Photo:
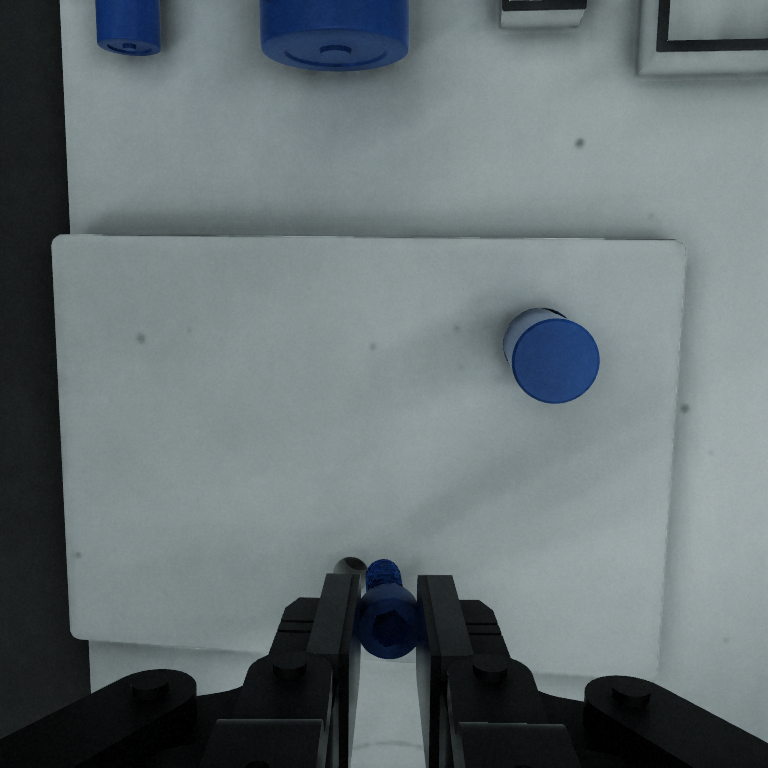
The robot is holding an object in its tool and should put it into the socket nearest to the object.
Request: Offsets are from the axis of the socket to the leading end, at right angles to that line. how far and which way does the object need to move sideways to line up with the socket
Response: 7 mm left

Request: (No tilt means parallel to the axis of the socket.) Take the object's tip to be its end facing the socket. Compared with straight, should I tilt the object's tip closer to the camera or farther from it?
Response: Closer to the camera.

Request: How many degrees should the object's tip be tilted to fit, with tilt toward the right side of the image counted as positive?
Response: 9°

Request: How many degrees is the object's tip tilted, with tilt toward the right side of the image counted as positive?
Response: -9°

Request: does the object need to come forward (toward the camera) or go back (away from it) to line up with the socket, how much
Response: back, 8 mm

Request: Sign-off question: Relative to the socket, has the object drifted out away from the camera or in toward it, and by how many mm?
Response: In toward the camera, 8 mm
